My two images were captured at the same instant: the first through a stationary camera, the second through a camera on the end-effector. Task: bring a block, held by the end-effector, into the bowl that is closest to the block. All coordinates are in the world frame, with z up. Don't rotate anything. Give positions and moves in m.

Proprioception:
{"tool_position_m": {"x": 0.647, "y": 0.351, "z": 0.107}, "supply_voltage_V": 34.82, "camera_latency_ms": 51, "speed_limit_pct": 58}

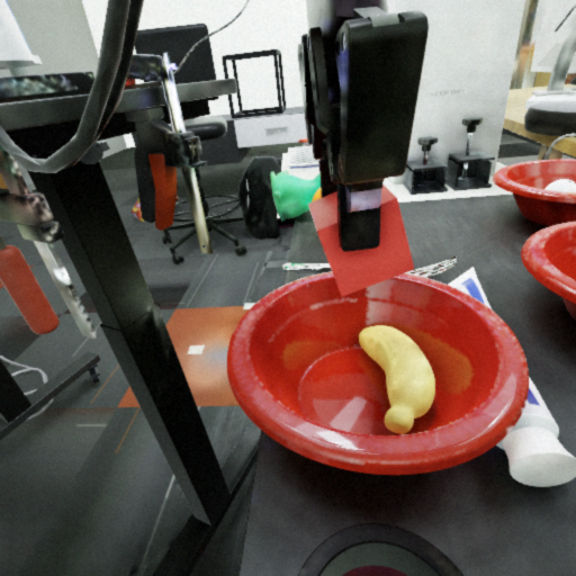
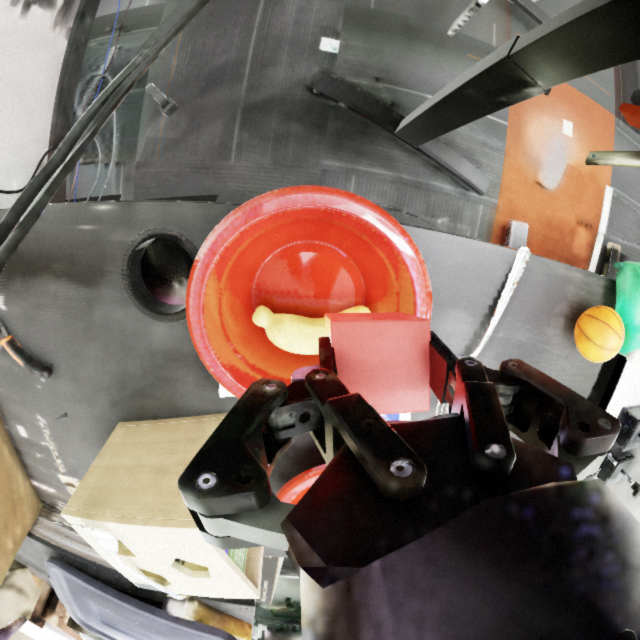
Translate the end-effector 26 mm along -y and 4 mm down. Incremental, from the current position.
{"x": 0.000, "y": -0.026, "z": -0.004}
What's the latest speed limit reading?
58%
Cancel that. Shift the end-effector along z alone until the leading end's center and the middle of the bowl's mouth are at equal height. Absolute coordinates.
{"x": 0.647, "y": 0.351, "z": 0.077}
